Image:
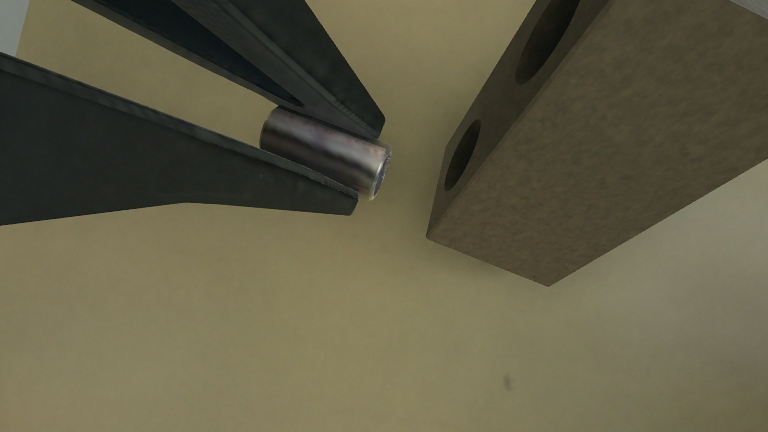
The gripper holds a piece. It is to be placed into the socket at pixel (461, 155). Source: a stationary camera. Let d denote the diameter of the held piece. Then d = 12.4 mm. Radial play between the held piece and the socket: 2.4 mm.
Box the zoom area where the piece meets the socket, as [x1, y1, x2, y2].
[250, 50, 560, 360]
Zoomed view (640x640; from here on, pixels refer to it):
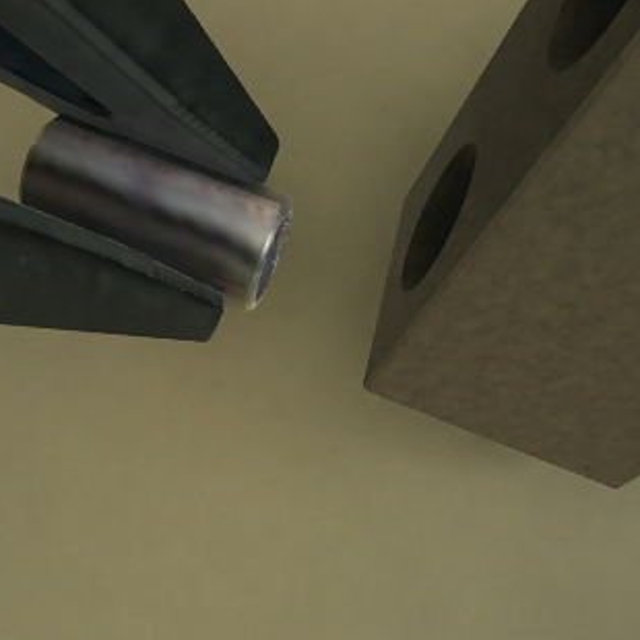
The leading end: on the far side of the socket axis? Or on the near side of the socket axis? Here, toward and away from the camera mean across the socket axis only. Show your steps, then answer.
Leading end at [273, 256], socket at [436, 218]
Gap along the axis ≈ 14.9 mm
Pushed straight in, it lands at [408, 311]
Its miss has a component of 12.3 px to the near side
Scale that way ≈ 2.15 px/mm
Offset = 12.3 / 2.15 = 5.7 mm
=> Near side
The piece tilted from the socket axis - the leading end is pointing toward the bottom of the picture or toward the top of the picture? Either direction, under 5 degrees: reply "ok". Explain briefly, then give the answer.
Leading end at [273, 256]
20 mm back along its center line: [92, 185]
If it were straight, that would be at [85, 179]
The difference has a component of 5.5 px toward the bottom of the picture
At about 10.01 px/mm, that's 5.5 / 10.01 = 0.5 mm
Its tail end leans asin(0.5 / 20) = 1° that way, so its leading end points toward the top of the picture
=> ok
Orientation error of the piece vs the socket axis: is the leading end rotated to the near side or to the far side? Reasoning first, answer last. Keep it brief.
If it were straight, the piece would be seen about 88° from end-on
It's seen about 96° from end-on
Its tail end leans 96 - 88 = 8° to the far side, so its leading end points to the near side
=> Near side
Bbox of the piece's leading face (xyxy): [250, 197, 296, 313]
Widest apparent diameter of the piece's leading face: 124 px
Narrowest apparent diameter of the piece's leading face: 14 px
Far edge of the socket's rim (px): [420, 216]
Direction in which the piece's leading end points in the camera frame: [0.93, 0.37, -0.07]
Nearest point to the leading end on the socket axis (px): [308, 164]
